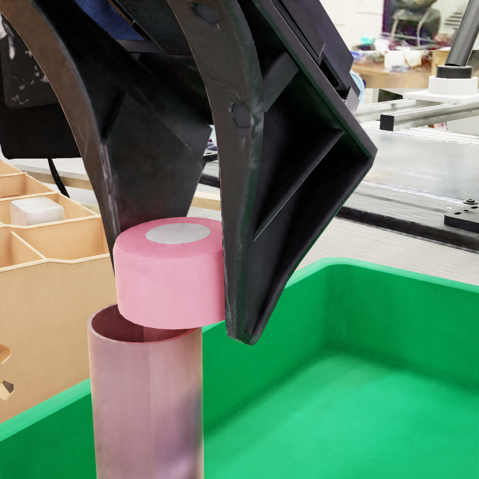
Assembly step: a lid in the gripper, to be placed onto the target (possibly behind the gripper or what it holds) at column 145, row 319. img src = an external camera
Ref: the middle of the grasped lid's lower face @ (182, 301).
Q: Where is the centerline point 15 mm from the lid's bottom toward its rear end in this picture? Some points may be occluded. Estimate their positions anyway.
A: (179, 260)
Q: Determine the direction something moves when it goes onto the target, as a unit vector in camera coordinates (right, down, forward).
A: [0.00, 0.95, 0.30]
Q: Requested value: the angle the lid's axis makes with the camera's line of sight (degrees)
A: 66 deg
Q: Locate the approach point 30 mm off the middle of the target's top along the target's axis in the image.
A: (142, 240)
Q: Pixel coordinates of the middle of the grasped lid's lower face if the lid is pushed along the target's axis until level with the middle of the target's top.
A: (182, 328)
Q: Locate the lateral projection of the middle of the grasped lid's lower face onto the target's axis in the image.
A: (144, 293)
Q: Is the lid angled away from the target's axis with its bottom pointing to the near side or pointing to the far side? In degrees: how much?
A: far side, 2 deg
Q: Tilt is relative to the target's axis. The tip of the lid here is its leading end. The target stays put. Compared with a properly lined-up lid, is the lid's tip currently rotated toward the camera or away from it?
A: The tip is rotated 2° away from the camera.
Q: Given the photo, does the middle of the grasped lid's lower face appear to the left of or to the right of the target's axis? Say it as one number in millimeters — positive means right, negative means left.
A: 13
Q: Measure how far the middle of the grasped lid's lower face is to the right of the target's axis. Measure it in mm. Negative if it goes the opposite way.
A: 13
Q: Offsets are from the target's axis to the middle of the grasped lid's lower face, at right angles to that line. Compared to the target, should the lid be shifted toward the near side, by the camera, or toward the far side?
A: Toward the far side, 9 mm.
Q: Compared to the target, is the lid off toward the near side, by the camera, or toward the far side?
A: Toward the near side, 9 mm.
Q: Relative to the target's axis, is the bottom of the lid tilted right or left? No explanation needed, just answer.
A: right
